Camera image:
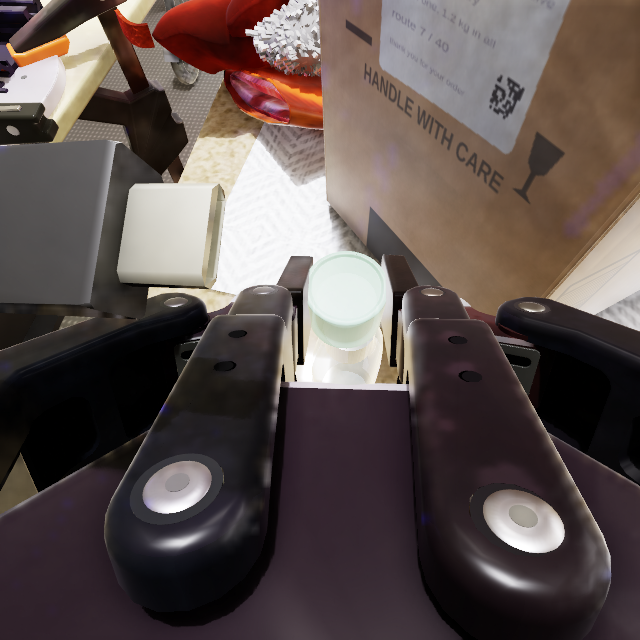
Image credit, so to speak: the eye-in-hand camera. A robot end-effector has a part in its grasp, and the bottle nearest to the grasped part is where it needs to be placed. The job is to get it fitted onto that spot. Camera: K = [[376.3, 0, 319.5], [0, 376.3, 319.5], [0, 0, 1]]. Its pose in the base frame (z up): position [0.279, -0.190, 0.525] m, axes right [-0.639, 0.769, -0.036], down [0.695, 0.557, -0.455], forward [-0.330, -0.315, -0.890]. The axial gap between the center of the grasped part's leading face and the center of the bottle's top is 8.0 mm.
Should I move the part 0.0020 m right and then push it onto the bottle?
No. Tilt the part's tail end 4° away from the camera, pivoting on its bottom. Then make that move, and slide it straight on.
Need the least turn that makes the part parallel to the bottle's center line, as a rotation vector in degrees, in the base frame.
[2, -3, 0]
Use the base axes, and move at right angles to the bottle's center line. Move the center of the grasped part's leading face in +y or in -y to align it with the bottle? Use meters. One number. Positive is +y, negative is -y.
0.0017
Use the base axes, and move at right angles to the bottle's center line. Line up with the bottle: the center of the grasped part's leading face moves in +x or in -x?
-x
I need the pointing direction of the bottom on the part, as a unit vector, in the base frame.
[-0.05, -0.03, -1.00]
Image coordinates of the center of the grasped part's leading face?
(344, 315)
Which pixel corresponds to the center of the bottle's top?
(349, 326)
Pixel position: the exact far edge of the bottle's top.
(351, 303)
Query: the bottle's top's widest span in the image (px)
54
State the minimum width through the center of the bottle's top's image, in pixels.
48
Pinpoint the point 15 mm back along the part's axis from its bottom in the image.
(345, 294)
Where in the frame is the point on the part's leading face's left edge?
(309, 312)
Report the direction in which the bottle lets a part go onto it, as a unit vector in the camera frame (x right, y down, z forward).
[0.04, 0.45, 0.89]
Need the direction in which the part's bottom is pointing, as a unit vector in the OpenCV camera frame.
[0.04, 0.40, 0.92]
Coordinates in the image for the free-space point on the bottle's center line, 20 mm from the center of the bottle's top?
(351, 298)
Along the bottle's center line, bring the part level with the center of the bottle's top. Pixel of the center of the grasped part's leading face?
(344, 325)
